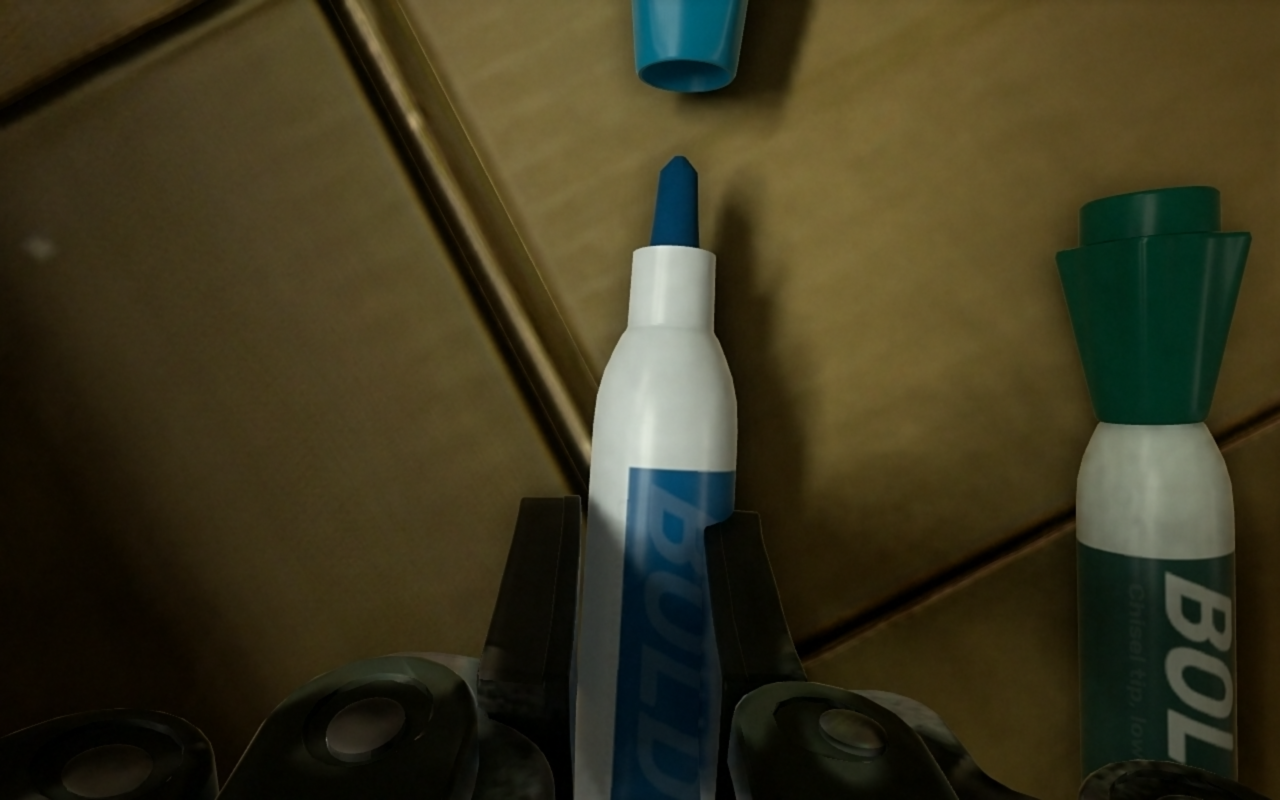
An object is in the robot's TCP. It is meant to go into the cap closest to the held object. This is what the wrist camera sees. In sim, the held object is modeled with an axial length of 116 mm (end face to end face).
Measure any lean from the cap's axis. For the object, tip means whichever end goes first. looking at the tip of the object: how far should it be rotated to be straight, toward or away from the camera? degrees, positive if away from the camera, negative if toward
-6°
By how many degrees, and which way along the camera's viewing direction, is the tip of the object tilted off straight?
6° away from the camera
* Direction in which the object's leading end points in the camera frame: [0.05, -1.00, 0.03]
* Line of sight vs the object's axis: 71 degrees
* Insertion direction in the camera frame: [0.05, -1.00, -0.07]
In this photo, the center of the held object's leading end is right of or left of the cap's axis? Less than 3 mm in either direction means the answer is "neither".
neither
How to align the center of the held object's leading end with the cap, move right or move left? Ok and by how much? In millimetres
Right, 0.3 mm
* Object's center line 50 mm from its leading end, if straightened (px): (659, 560)
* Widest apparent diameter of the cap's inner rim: 88 px
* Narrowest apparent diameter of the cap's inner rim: 30 px
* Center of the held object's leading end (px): (679, 157)
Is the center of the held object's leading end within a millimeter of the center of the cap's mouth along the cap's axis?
No
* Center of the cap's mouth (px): (685, 76)
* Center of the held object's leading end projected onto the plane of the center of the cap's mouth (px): (683, 70)
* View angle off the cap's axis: 71 degrees
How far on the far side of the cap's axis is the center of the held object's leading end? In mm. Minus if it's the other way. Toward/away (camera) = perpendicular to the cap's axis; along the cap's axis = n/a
-2.3
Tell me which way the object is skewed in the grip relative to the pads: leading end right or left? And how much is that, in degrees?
Right, 2 degrees
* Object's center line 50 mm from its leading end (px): (657, 570)
